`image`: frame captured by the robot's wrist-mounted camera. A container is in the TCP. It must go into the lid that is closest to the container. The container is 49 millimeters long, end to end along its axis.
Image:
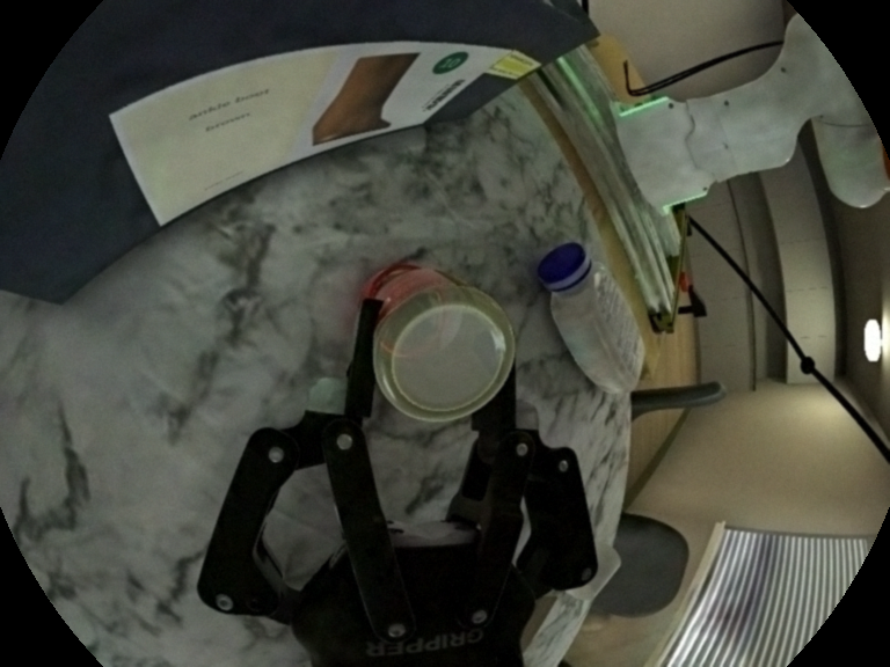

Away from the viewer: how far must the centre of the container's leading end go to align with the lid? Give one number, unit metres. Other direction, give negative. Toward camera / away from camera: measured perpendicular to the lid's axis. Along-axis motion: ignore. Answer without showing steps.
0.0058
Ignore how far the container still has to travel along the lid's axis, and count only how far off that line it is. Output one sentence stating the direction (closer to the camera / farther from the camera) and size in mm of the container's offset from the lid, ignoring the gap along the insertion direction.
The container is 5.8 mm closer to the camera.
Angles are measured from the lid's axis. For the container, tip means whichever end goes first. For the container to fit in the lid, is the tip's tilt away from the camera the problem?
Yes
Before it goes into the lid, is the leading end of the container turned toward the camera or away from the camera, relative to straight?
away
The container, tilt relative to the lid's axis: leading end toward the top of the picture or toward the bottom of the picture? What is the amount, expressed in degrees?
18 degrees up
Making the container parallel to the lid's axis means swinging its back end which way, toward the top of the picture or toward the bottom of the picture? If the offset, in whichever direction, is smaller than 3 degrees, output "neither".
Up
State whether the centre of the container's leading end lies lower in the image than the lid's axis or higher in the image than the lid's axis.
Lower
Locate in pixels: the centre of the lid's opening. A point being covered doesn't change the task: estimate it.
[410, 309]
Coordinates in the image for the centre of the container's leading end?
[417, 315]
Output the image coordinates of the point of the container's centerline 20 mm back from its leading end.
[428, 331]
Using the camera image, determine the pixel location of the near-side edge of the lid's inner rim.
[372, 317]
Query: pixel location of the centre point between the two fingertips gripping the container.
[433, 316]
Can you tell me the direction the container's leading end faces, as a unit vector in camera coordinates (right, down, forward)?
[-0.27, -0.33, 0.90]
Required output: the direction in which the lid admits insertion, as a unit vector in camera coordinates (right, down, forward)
[-0.59, 0.06, 0.81]
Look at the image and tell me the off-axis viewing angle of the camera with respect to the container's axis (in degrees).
20
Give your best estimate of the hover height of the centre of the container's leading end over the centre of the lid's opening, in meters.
0.0140
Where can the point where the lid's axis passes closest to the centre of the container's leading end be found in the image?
[426, 305]
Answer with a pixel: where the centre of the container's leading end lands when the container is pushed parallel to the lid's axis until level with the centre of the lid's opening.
[401, 318]
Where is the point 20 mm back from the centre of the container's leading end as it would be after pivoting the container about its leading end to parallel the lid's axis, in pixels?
[445, 310]
